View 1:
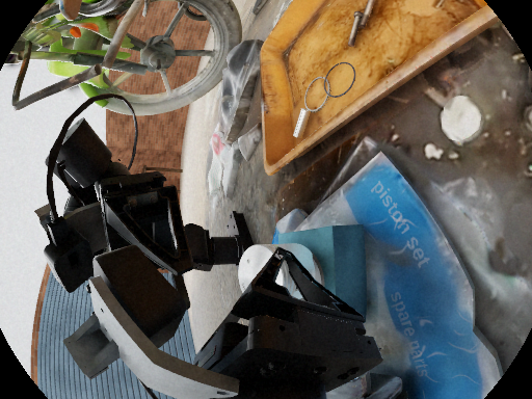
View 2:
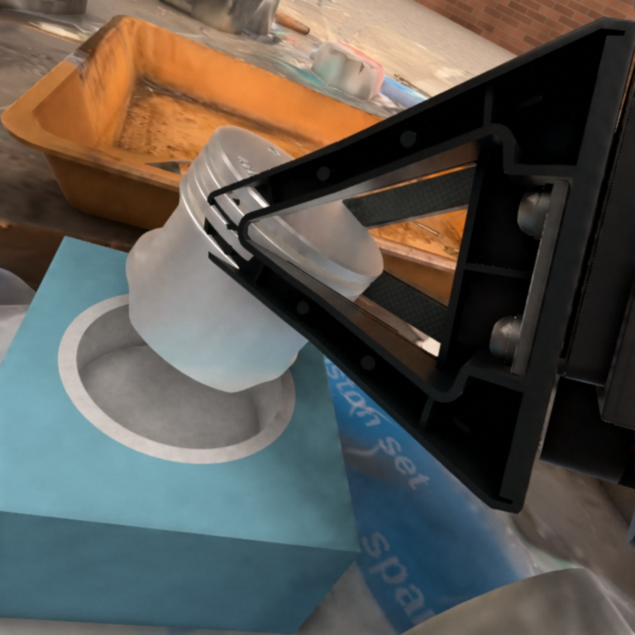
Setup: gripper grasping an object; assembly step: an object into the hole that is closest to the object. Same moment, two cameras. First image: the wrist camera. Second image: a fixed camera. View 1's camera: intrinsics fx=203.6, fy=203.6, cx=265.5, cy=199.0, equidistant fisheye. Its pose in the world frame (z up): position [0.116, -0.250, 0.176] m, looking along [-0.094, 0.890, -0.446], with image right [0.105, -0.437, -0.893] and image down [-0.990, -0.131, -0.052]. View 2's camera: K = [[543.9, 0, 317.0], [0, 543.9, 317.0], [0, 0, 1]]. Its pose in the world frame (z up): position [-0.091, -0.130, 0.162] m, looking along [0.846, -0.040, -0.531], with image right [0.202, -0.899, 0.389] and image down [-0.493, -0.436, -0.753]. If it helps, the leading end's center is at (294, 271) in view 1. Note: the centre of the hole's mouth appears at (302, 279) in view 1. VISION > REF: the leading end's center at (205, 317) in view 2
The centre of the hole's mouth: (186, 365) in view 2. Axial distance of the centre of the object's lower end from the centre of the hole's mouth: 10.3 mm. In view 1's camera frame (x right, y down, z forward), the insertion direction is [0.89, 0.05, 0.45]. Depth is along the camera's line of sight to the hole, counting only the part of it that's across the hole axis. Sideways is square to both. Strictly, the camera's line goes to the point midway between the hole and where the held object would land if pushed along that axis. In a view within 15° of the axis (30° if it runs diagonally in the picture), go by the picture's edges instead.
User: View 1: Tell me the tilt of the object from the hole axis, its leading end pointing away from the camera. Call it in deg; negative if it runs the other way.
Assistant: 17
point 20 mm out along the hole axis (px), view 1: (285, 282)
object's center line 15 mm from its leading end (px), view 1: (283, 273)
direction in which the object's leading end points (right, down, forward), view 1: [0.72, 0.14, 0.68]
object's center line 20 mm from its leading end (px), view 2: (246, 269)
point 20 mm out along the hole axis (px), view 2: (206, 311)
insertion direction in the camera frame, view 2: [-0.39, 0.75, 0.53]
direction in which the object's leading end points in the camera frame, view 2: [-0.64, 0.66, 0.39]
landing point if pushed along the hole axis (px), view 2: (195, 343)
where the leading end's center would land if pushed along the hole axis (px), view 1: (302, 269)
